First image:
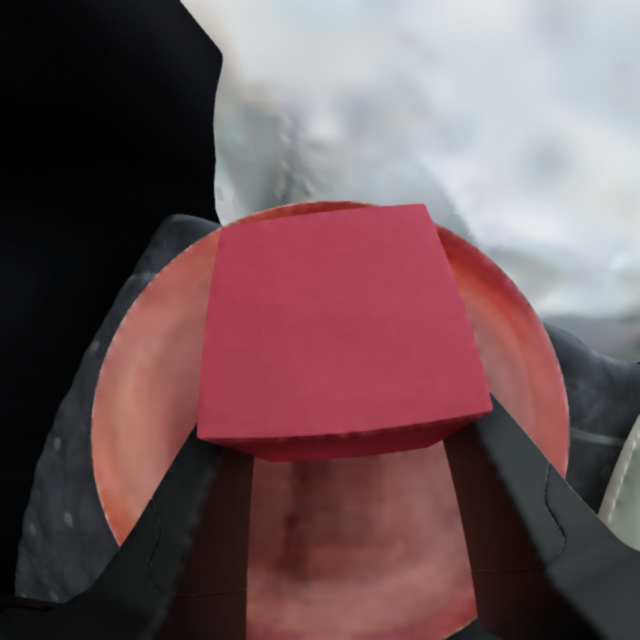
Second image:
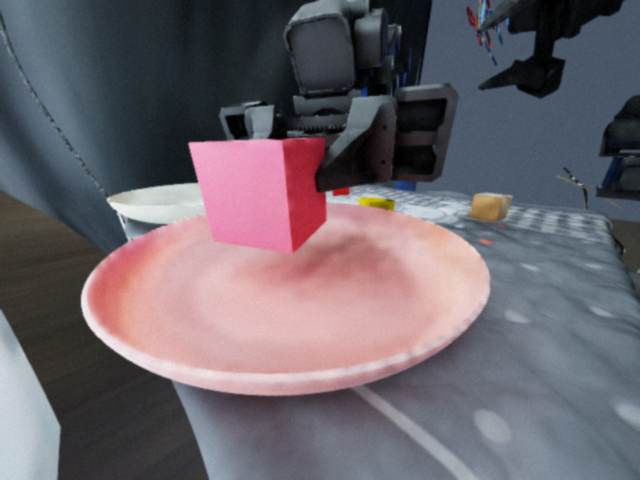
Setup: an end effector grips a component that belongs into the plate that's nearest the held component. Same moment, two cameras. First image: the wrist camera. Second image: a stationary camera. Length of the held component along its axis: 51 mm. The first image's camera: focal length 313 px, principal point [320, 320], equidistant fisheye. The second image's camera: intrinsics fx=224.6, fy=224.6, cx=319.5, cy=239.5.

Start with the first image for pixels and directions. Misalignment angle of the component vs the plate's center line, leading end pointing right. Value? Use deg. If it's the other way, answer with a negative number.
0

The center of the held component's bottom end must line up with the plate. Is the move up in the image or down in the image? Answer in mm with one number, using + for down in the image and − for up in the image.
10.0

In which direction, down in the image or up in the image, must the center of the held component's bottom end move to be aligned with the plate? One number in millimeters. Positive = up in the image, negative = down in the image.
-10.0

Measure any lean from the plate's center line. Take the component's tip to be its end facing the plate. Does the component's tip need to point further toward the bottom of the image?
No

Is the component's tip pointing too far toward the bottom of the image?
Yes

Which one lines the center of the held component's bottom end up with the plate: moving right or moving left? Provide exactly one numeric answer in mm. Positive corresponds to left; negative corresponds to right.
11.6

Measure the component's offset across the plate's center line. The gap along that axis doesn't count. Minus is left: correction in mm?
-11.6 mm
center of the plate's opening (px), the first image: [309, 414]
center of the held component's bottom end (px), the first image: [342, 383]
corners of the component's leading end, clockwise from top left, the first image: [269, 325], [403, 310], [428, 447], [270, 462]
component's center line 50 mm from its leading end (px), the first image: [331, 301]
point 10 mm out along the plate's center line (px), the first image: [304, 410]
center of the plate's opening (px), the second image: [299, 233]
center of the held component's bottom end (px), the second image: [275, 230]
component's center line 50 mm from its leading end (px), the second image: [264, 141]
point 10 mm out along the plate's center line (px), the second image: [299, 218]
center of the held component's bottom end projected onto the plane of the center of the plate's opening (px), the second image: [275, 235]
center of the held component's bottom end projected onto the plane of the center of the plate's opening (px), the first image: [343, 385]

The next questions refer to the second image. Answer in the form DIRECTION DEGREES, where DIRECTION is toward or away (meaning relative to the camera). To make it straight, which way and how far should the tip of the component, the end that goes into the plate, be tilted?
toward 3

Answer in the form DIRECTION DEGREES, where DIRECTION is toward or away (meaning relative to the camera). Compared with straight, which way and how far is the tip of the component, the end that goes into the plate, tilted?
away 3

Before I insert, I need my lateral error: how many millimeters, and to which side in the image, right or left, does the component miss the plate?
15.2 mm, left

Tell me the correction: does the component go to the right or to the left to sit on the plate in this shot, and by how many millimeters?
To the right, 15.2 millimeters
